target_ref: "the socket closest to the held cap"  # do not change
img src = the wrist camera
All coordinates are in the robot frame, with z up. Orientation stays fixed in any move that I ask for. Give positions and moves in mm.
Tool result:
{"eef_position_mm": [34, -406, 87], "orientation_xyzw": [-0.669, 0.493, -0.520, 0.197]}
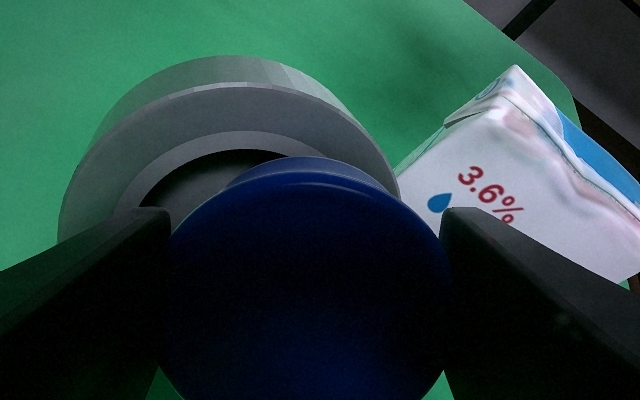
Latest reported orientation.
[-0.669, 0.493, -0.520, 0.197]
